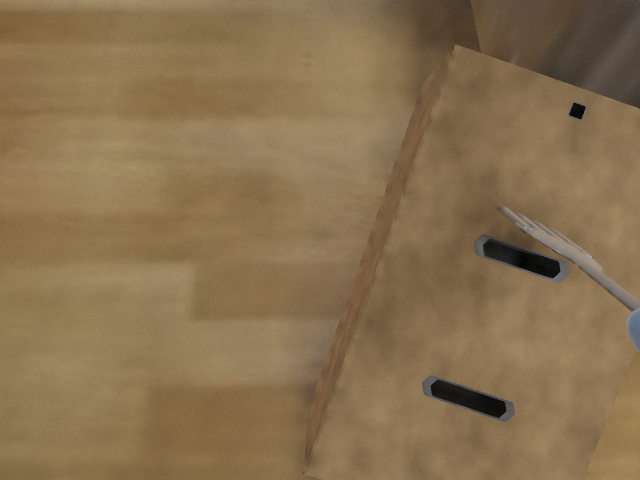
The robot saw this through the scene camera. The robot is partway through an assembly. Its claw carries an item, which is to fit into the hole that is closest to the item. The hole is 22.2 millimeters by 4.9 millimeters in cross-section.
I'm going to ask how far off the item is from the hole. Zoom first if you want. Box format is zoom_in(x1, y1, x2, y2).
zoom_in(380, 80, 640, 340)
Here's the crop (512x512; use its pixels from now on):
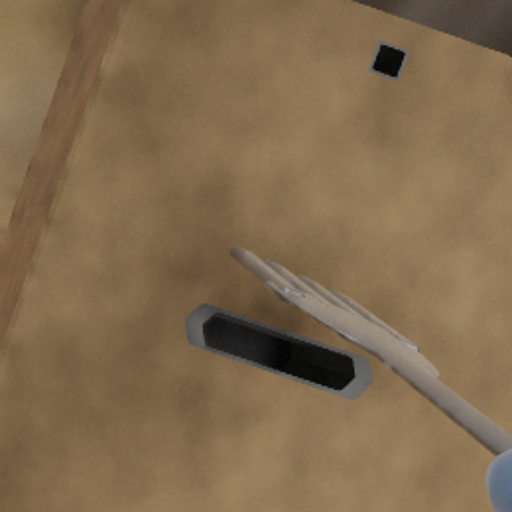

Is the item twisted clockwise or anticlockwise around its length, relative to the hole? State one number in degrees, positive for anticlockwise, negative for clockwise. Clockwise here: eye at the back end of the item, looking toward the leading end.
-5

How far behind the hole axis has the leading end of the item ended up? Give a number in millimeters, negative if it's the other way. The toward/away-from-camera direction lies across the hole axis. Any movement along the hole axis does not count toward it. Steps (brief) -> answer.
Leading end at (288, 275), hole at (278, 351)
Gap along the axis ≈ 2.9 mm
Pushed straight in, it lands at (279, 274)
Its miss has a component of 16.5 px toward the viewer
Scale that way ≈ 7.36 px/mm
Offset = 16.5 / 7.36 = 2.2 mm
So: -2.2

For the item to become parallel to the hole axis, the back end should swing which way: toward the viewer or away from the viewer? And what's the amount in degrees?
0°

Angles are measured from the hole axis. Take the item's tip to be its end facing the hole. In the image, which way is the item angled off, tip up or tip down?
Tip up

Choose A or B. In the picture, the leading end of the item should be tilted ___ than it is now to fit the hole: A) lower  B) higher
A

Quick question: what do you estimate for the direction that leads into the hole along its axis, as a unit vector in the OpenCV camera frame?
[0.01, -0.08, 1.00]

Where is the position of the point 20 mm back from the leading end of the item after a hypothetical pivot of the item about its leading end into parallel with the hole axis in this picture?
(365, 282)
